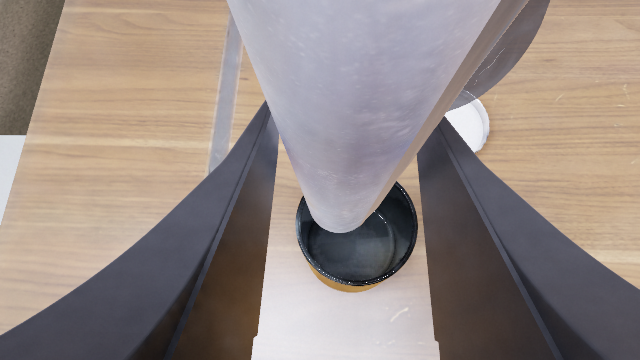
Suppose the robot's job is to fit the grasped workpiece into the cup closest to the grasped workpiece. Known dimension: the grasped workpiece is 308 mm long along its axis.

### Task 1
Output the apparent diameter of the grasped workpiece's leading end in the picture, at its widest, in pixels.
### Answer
62 px

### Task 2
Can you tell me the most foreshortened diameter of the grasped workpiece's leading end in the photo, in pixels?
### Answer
61 px

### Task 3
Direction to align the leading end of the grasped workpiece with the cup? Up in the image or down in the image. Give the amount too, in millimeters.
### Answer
down, 13 mm

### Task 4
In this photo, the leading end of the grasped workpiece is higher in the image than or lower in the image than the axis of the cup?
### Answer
higher

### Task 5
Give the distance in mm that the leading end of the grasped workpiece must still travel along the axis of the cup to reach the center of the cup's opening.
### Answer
Unclear when looking along the axis: about 3 to 35 mm. A look from the side would help.

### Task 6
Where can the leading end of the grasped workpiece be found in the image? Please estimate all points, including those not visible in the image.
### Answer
[339, 202]

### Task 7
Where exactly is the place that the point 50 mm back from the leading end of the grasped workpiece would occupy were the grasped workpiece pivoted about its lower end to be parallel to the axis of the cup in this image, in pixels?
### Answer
[340, 181]

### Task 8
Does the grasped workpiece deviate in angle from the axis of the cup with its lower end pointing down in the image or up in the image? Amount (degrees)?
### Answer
up, 6°

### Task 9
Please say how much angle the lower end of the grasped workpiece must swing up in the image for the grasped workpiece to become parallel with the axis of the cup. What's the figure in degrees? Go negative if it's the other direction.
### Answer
-6

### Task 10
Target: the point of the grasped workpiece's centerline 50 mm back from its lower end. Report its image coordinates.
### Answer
[341, 189]

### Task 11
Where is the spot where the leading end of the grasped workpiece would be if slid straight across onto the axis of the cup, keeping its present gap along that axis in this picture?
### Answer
[357, 219]

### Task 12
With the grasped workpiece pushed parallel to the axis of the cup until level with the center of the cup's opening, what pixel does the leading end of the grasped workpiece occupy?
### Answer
[339, 205]

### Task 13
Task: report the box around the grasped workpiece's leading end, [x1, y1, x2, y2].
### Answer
[308, 172, 370, 233]

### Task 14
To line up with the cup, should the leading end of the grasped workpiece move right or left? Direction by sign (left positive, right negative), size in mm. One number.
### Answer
-12

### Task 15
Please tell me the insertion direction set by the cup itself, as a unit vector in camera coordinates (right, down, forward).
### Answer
[0.03, 0.31, 0.95]

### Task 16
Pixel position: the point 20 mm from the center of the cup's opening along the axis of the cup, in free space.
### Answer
[357, 216]

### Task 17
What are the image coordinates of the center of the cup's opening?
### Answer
[356, 222]
